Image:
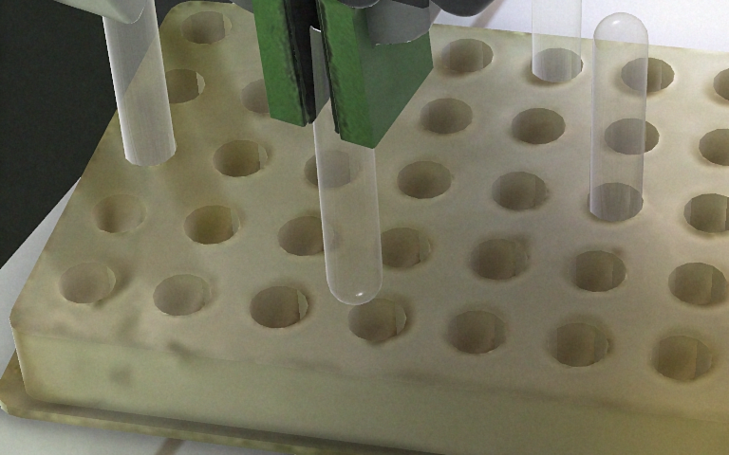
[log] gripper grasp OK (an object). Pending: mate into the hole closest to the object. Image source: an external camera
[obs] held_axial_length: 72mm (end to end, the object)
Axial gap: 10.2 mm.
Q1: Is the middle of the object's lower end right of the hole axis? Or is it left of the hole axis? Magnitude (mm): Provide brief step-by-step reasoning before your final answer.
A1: Leading end at (356, 297), hole at (376, 319)
Gap along the axis ≈ 10.2 mm
Pushed straight in, it lands at (359, 331)
Its miss has a component of 18.4 px left
Scale that way ≈ 4.84 px/mm
Offset = 18.4 / 4.84 = 3.8 mm
=> left, 3.8 mm
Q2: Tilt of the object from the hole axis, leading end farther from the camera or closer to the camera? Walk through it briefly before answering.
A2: If it were straight, the object would be seen about 44° from end-on
It's seen about 46° from end-on
Its tail end leans 46 - 44 = 2° farther from the camera, so its leading end points closer to the camera
=> closer
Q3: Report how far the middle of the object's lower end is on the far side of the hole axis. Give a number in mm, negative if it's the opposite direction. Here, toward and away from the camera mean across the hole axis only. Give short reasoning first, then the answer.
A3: Leading end at (356, 297), hole at (376, 319)
Gap along the axis ≈ 10.2 mm
Pushed straight in, it lands at (359, 331)
Its miss has a component of 11.1 px closer to the camera
Scale that way ≈ 3.51 px/mm
Offset = 11.1 / 3.51 = 3.2 mm
=> -3.2
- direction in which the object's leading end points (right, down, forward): [0.05, 0.74, 0.67]
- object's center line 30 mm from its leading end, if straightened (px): (348, 190)
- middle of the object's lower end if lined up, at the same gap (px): (374, 284)
